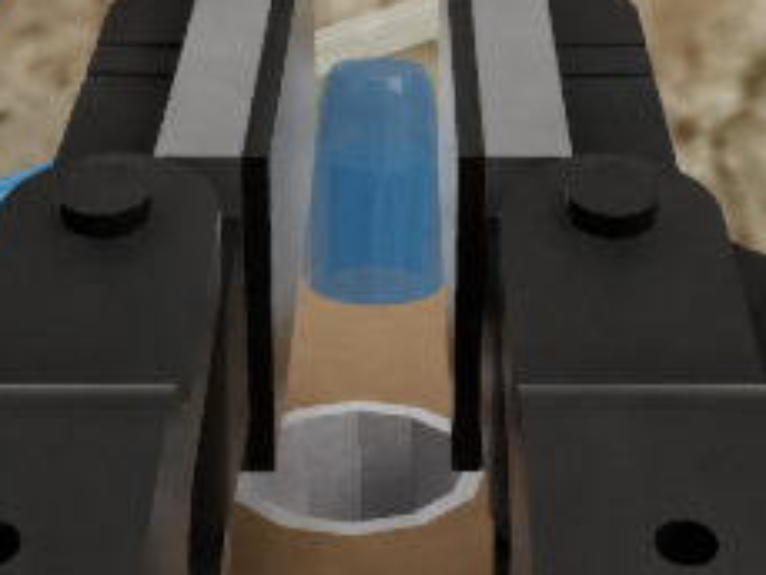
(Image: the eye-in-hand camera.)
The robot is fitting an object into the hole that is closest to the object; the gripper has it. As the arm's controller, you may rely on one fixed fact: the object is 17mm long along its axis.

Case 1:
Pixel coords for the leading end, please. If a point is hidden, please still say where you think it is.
[375, 282]
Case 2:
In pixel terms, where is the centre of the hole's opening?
[355, 463]
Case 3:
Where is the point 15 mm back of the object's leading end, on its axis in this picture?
[377, 93]
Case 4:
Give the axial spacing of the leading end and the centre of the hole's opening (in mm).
13.9 mm
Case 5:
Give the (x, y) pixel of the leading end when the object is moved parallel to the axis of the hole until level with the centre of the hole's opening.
[376, 450]
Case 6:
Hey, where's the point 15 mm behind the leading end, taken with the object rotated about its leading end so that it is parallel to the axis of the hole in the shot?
[373, 97]
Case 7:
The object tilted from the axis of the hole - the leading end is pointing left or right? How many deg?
Left, 1°
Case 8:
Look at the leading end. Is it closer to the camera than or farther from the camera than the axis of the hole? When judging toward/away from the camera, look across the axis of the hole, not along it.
Farther
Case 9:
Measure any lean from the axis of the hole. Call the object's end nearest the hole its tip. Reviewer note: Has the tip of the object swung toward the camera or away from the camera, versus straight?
The tip has swung 4° toward the camera.
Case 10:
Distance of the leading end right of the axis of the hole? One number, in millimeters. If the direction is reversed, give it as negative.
1.6
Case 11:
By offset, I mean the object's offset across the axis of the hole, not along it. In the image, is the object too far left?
No
